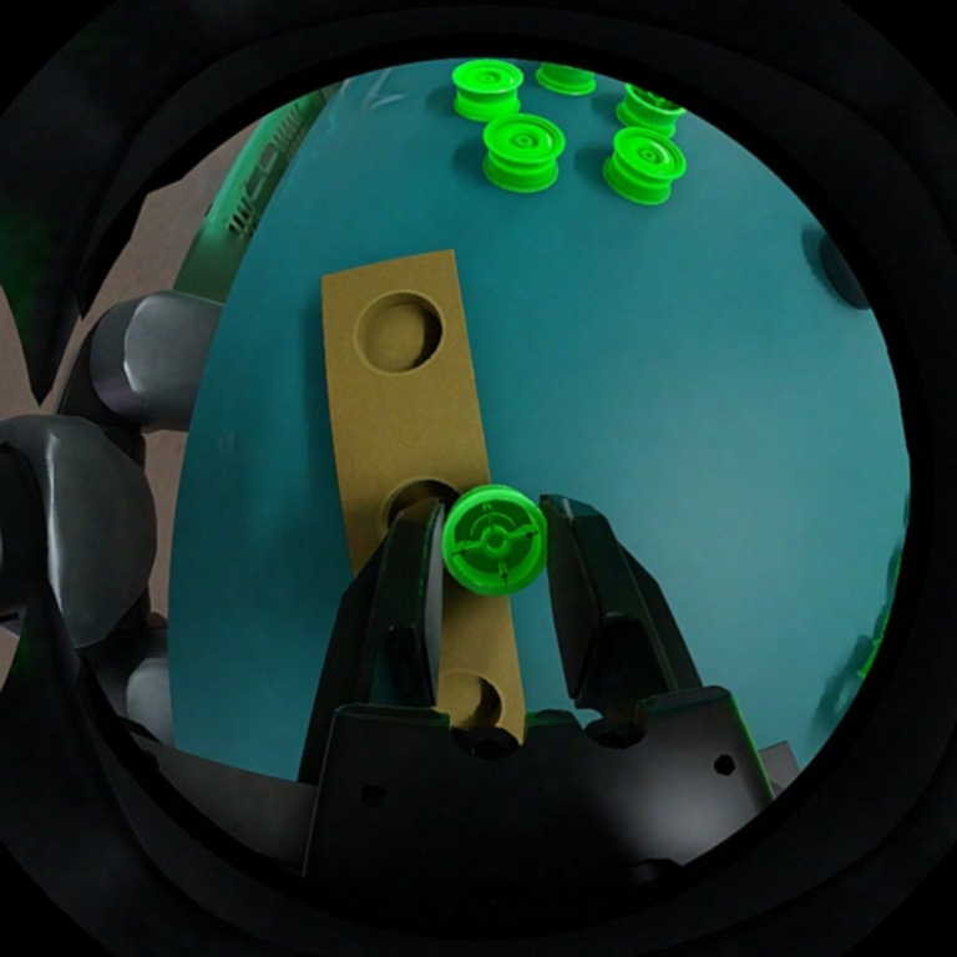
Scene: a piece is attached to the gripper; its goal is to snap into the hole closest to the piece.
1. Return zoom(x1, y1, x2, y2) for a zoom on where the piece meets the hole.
zoom(310, 370, 630, 690)
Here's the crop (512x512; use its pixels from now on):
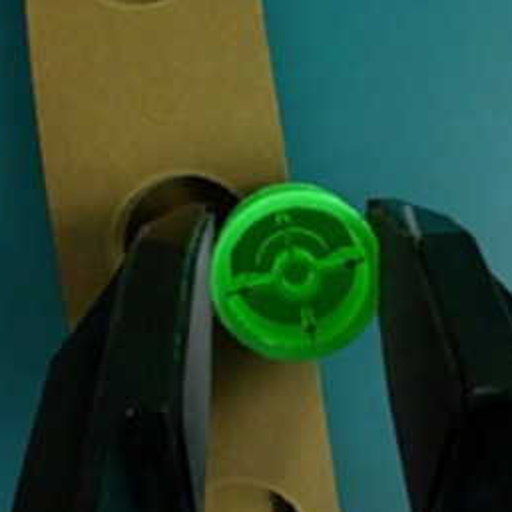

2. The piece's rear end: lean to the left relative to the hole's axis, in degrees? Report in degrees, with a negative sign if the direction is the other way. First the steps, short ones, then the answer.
Leading end at (292, 258)
10 mm back along its center line: (295, 270)
If it were straight, that would be at (294, 265)
The difference has a component of 1.3 px to the right
At about 6.33 px/mm, that's 1.3 / 6.33 = 0.2 mm
Its rear end leans asin(0.2 / 10) = 1° that way, so its leading end points to the left
Final answer: -1

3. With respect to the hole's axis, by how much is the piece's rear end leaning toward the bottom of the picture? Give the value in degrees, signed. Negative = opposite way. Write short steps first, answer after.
Leading end at (292, 258)
10 mm back along its center line: (295, 270)
If it were straight, that would be at (294, 265)
The difference has a component of 5.1 px toward the bottom of the picture
At about 6.27 px/mm, that's 5.1 / 6.27 = 0.8 mm
Its rear end leans asin(0.8 / 10) = 5° that way, so its leading end points toward the top of the picture
Final answer: 5

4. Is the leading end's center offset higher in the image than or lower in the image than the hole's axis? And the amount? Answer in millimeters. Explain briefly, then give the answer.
Leading end at (292, 258), hole at (184, 249)
Gap along the axis ≈ 5.6 mm
Pushed straight in, it lands at (291, 255)
Its miss has a component of 5.9 px toward the bottom of the picture
Scale that way ≈ 5.47 px/mm
Offset = 5.9 / 5.47 = 1.1 mm
Final answer: lower, 1.1 mm
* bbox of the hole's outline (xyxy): [112, 174, 259, 322]
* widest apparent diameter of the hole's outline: 149 px
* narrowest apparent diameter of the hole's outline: 144 px
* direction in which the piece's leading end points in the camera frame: [-0.02, -0.06, 1.00]
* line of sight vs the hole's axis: 9°
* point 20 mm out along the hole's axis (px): (167, 261)
